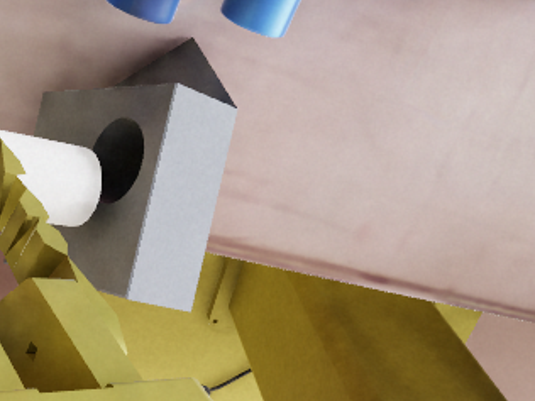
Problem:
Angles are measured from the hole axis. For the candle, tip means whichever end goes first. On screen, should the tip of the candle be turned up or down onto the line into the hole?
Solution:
down
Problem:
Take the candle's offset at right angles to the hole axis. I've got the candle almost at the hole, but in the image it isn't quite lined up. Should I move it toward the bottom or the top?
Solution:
top
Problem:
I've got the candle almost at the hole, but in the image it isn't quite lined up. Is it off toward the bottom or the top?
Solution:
bottom
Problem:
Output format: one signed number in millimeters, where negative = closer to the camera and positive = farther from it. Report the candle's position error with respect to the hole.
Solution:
4
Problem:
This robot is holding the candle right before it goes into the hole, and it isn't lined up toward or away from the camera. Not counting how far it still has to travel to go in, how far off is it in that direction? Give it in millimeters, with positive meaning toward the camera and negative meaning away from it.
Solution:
-4 mm
